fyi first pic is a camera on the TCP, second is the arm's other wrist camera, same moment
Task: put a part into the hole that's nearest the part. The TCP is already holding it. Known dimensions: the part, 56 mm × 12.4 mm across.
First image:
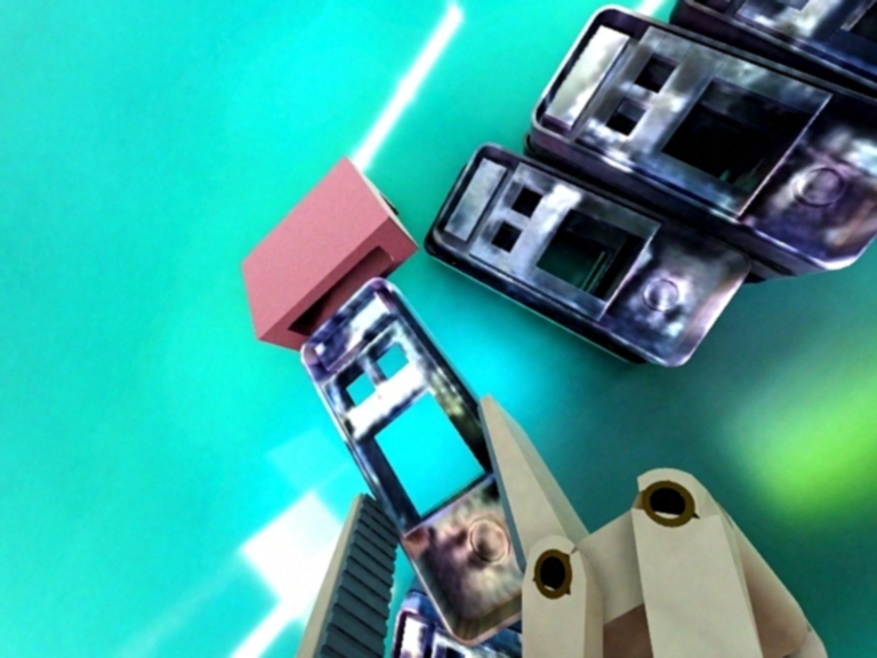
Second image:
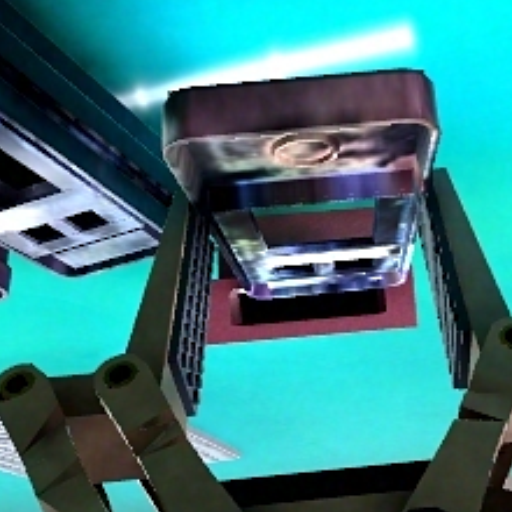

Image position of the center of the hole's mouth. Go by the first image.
[340, 294]
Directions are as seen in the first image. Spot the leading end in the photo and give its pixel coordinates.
[343, 314]
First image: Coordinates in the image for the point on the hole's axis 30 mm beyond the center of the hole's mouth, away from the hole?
[363, 345]
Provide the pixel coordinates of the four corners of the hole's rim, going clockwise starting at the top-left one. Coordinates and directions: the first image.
[285, 329], [377, 244], [395, 260], [309, 337]
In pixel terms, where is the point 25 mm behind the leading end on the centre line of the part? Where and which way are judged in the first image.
[370, 355]
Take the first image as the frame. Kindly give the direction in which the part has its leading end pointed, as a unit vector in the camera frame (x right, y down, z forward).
[-0.57, -0.75, 0.32]
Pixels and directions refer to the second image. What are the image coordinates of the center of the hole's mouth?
[308, 301]
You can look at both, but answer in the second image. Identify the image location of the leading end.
[326, 277]
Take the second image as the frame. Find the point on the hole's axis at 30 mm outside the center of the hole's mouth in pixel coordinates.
[306, 300]
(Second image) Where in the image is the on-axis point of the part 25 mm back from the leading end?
[323, 257]
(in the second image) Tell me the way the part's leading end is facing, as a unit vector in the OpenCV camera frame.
[-0.01, 0.28, 0.96]
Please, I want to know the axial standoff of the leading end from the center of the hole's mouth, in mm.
1.9
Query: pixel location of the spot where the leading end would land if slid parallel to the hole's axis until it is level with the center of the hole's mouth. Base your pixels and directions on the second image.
[326, 277]
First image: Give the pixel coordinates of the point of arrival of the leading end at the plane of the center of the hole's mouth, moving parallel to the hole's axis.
[342, 311]
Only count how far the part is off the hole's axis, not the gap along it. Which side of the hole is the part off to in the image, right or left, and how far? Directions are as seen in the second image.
Right, 6.7 mm
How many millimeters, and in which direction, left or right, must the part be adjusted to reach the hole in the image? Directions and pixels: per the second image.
6.7 mm, left
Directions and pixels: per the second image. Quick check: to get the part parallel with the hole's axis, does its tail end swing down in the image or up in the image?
down
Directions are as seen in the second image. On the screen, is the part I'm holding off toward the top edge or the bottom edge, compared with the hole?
top
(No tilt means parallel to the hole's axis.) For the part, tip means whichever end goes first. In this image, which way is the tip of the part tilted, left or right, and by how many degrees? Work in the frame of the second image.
Right, 3 degrees
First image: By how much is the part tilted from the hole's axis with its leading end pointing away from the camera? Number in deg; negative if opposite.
-10
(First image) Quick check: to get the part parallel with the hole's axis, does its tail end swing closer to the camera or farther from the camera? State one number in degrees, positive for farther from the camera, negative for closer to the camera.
-10
